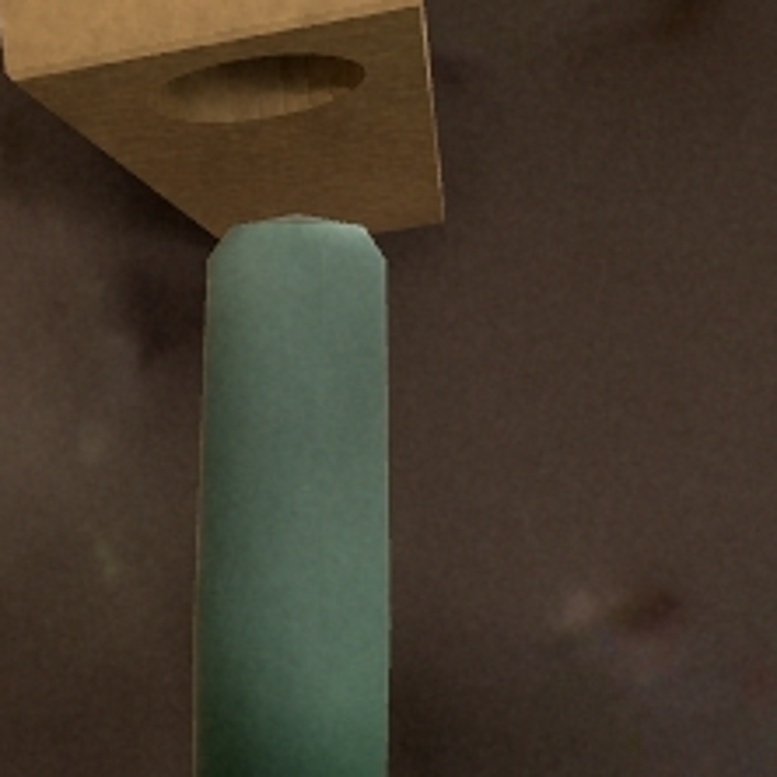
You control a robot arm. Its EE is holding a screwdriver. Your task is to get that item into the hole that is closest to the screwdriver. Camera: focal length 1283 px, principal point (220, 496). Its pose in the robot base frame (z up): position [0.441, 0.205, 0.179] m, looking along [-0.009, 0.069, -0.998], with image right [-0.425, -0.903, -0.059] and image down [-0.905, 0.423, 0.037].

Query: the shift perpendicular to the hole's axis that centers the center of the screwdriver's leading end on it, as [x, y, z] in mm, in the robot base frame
[0.6, 1.9, 1.6]
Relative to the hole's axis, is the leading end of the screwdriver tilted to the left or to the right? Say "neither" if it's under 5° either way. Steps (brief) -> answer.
Leading end at (297, 214)
30 mm back along its center line: (290, 589)
If it were straight, that would be at (342, 593)
The difference has a component of 51.4 px to the left
At about 12.48 px/mm, that's 51.4 / 12.48 = 4.1 mm
Its tail end leans asin(4.1 / 30) = 8° that way, so its leading end points to the right
=> Right
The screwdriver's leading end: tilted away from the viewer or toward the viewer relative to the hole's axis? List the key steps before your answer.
If it were straight, the screwdriver would be seen about 80° from end-on
It's seen about 86° from end-on
Its tail end leans 86 - 80 = 6° away from the viewer, so its leading end points toward the viewer
=> Toward
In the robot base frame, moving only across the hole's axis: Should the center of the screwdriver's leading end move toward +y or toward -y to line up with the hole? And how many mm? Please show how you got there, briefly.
Move to the right ≈ -2.0 mm, along [-0.31, -0.95, 0.01]
Move away from the viewer ≈ -1.6 mm, along [0.00, -0.01, -1.00]
y: -2.0 × -0.95 + -1.6 × -0.01 = 1.9 mm
=> +y, 1.9 mm
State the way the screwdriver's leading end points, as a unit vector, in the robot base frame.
[0.89, -0.44, 0.11]
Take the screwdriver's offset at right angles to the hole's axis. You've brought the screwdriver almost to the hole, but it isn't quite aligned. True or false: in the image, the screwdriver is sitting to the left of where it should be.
False
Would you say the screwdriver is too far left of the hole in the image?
No
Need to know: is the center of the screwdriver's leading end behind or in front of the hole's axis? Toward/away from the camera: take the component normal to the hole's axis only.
Behind
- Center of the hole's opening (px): (256, 90)
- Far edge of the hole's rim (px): (261, 118)
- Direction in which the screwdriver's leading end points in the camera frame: [0.01, -0.99, -0.14]
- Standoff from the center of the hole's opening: 9.5 mm
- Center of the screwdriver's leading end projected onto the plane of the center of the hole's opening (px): (282, 92)
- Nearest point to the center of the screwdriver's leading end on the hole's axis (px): (271, 213)
